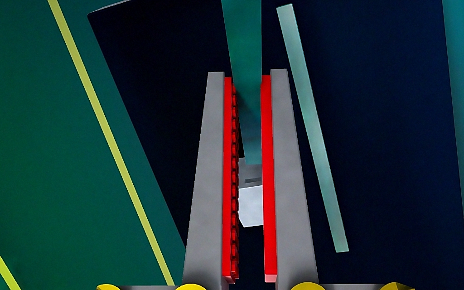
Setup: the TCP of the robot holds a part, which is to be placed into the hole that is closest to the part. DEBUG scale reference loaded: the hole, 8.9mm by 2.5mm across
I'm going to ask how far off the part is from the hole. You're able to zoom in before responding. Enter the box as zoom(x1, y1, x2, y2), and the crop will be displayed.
zoom(210, 120, 310, 220)
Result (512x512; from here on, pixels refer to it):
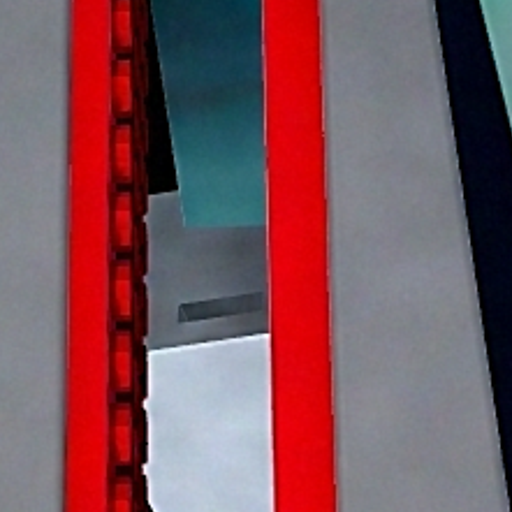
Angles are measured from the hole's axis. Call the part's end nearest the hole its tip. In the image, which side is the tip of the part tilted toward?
Left
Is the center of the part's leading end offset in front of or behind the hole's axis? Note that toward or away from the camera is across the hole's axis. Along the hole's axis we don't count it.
In front
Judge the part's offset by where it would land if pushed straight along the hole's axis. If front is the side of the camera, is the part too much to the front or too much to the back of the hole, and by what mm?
Too much to the front, 1.9 mm.
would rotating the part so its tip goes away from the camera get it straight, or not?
no
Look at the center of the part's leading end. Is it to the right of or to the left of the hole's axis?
Right
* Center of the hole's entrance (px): (220, 307)
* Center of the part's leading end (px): (225, 218)
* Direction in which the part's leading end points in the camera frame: [0.07, 0.28, 0.96]
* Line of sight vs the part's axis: 14.2 degrees
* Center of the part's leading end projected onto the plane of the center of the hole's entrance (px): (263, 302)
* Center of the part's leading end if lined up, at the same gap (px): (180, 225)
